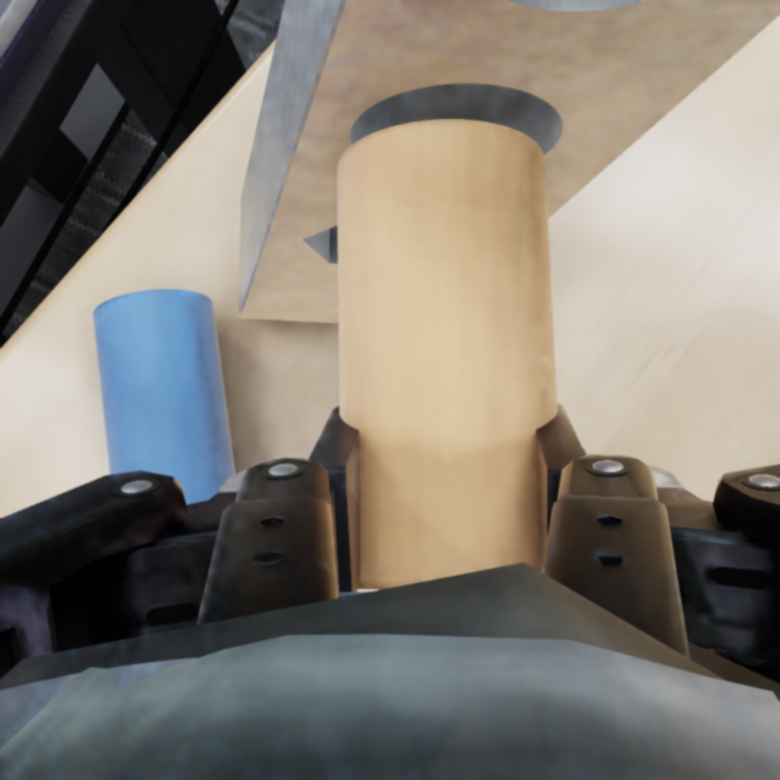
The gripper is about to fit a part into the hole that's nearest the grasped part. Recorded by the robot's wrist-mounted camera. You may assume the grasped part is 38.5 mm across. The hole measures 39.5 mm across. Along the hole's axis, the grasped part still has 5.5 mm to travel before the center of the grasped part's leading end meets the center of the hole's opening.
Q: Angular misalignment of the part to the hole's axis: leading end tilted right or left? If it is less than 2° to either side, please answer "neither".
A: neither

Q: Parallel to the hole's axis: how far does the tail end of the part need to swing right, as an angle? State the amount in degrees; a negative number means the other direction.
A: -1

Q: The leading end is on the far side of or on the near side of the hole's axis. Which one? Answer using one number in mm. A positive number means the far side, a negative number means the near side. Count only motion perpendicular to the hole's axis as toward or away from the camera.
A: 0.1

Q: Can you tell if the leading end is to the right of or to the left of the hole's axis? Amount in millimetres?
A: Left, 2.9 mm

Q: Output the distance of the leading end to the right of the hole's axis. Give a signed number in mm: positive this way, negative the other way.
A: -2.9
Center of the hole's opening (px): (455, 137)
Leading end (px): (440, 166)
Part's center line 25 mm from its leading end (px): (444, 297)
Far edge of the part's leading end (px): (441, 205)
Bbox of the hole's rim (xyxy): [350, 83, 562, 180]
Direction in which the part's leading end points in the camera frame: [-0.02, -0.98, 0.18]
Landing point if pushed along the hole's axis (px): (439, 138)
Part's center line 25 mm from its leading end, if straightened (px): (442, 297)
